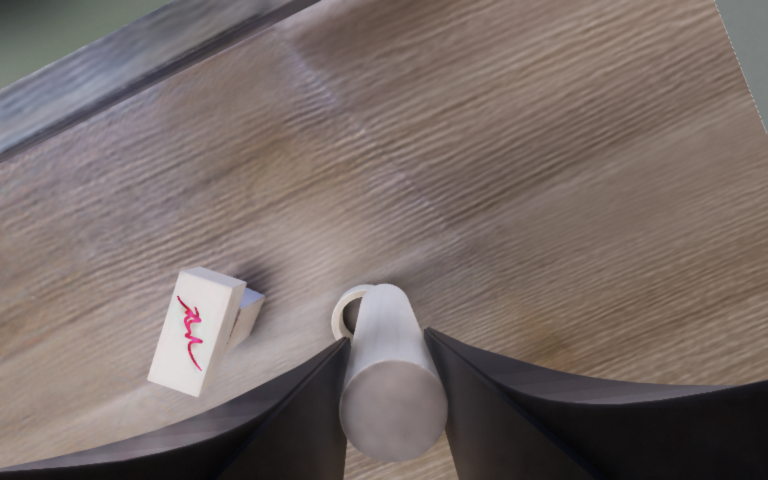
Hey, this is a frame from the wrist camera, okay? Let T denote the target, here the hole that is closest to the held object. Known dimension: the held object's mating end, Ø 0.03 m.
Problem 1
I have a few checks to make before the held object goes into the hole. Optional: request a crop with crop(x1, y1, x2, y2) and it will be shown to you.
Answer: crop(290, 200, 500, 410)
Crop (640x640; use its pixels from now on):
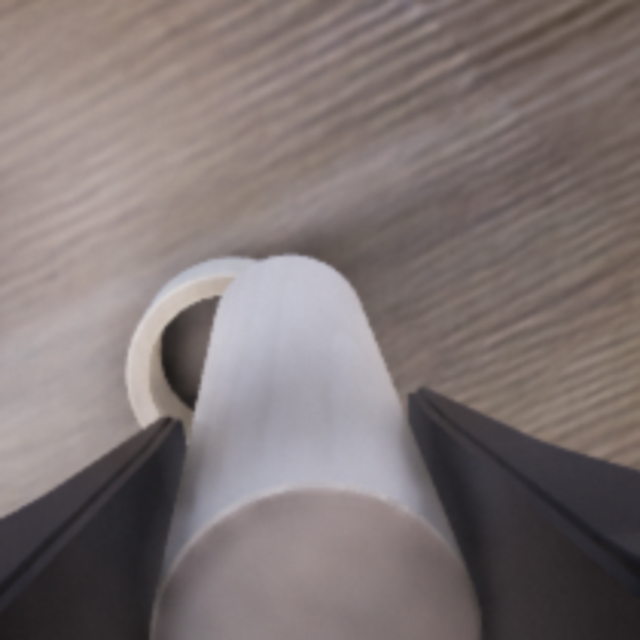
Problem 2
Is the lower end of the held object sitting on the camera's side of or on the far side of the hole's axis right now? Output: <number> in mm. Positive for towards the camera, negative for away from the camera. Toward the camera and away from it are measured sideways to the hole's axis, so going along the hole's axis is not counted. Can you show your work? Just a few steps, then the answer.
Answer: Leading end at (289,329), hole at (228,375)
Gap along the axis ≈ 4.0 mm
Pushed straight in, it lands at (289,323)
Its miss has a component of 58.3 px towards the camera
Scale that way ≈ 4.82 px/mm
Offset = 58.3 / 4.82 = 12.1 mm
Answer: 12.1
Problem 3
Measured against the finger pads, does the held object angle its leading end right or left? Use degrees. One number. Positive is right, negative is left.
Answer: 0
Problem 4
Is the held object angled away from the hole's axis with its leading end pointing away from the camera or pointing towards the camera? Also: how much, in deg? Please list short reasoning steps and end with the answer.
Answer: If it were straight, the held object would be seen about 17° from end-on
It's seen about 18° from end-on
Its back end leans 18 - 17 = 1° away from the camera, so its leading end points towards the camera
Answer: towards, 1°
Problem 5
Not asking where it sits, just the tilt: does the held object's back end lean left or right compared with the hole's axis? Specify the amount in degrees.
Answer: right, 2°
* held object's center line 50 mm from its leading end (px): (298,442)
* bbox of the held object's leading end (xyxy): [214, 255, 364, 402]
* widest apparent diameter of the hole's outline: 164 px
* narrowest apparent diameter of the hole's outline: 159 px
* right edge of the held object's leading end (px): (364,337)
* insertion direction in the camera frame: [0.01, -0.06, 1.00]
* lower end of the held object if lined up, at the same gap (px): (226,382)
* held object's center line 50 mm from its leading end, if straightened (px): (288,440)
